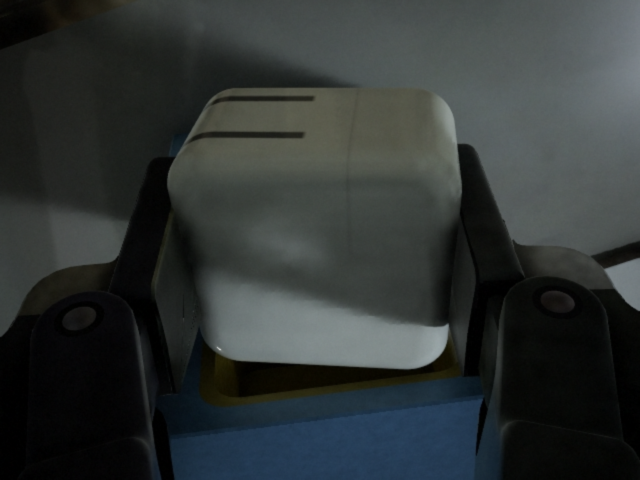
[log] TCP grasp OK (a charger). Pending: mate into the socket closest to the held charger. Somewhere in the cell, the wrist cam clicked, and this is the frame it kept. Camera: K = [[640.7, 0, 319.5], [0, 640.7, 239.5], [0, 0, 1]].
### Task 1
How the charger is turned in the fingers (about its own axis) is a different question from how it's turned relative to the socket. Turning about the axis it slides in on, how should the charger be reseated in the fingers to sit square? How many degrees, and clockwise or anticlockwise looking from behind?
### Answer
8 degrees anticlockwise
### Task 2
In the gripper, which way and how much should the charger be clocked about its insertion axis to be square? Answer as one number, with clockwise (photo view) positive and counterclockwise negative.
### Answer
-8°
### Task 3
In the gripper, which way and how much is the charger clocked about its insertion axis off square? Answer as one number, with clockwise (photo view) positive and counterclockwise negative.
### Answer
8°
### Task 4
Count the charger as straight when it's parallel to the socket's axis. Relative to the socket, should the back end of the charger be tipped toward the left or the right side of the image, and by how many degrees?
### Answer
Toward the left side, 2 degrees
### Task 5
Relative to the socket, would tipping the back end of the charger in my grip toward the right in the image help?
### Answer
No
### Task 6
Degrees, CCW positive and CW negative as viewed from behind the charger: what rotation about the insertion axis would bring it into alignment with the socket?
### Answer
12°
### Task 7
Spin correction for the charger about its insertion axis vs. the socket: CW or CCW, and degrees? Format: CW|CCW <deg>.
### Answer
CCW 12
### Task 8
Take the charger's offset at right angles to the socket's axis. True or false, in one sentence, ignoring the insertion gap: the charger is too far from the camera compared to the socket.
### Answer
False, it is not too far from the camera.
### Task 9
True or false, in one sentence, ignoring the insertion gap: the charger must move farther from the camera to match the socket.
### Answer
True, it must move farther from the camera.
